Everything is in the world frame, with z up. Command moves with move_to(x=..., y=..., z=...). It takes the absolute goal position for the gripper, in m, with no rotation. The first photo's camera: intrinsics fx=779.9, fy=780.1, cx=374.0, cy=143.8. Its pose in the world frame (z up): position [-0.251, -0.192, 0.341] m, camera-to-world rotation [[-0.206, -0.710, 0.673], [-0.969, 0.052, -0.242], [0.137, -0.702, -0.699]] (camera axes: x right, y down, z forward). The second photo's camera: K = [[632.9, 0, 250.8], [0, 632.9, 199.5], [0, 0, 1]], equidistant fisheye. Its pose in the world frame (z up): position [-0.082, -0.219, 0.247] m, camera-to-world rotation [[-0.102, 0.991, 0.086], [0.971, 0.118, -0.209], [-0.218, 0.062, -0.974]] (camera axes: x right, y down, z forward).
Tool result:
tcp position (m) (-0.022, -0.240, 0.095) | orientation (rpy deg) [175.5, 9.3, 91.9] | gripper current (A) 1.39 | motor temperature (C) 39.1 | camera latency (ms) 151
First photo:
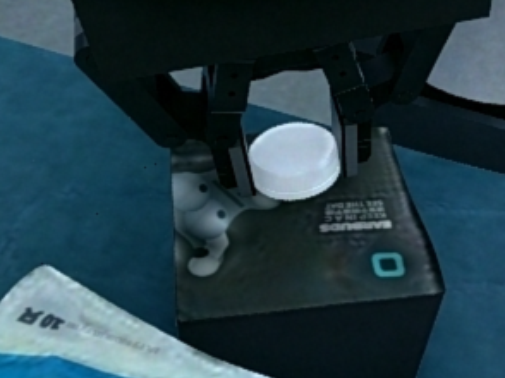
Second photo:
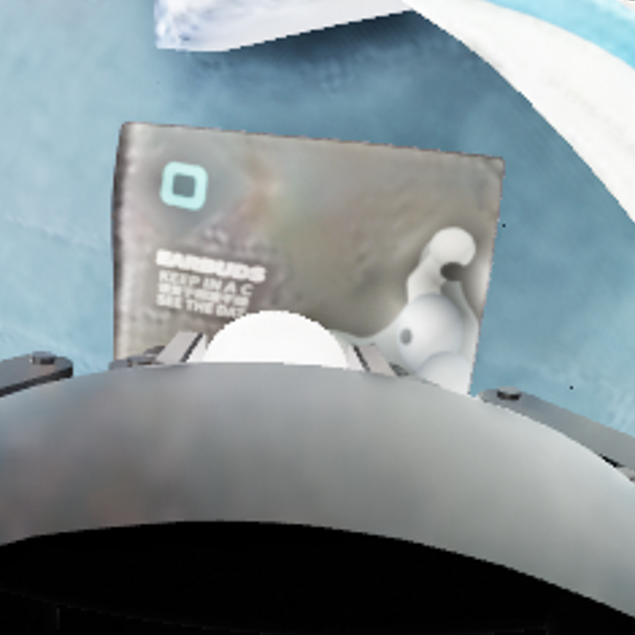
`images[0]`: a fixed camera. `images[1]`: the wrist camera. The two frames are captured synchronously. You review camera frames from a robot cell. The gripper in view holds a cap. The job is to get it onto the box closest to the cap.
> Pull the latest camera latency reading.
151 ms
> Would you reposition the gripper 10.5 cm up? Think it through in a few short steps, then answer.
Now at (-0.022, -0.240, 0.095)
Move by (0.000, 0.000, 0.105)
x: -0.022 + 0.000 = -0.022
y: -0.240 + 0.000 = -0.240
z: 0.095 + 0.105 = 0.200
So: move_to(x=-0.022, y=-0.240, z=0.200)
